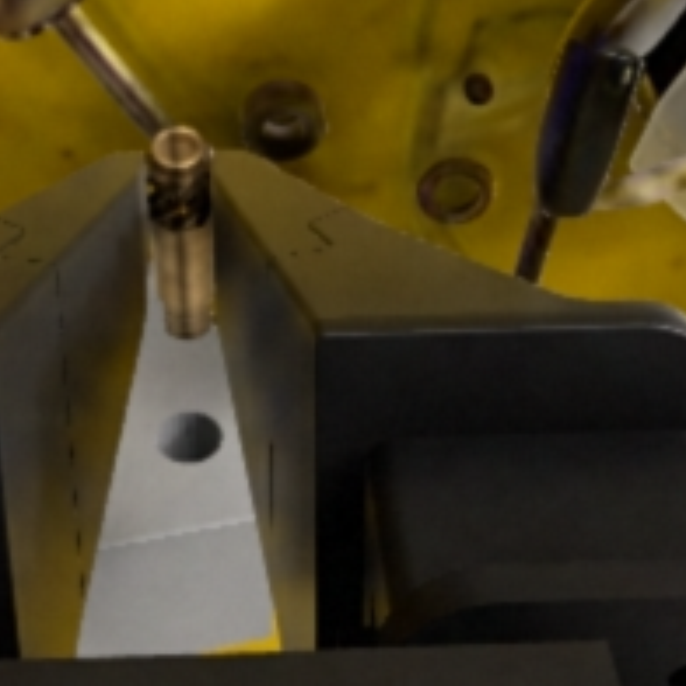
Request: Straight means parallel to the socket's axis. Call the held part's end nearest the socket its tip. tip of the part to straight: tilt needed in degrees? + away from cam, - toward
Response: -12°
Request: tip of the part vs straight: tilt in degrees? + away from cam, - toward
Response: +12°
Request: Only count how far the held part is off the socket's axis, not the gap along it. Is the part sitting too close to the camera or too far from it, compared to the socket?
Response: Too far
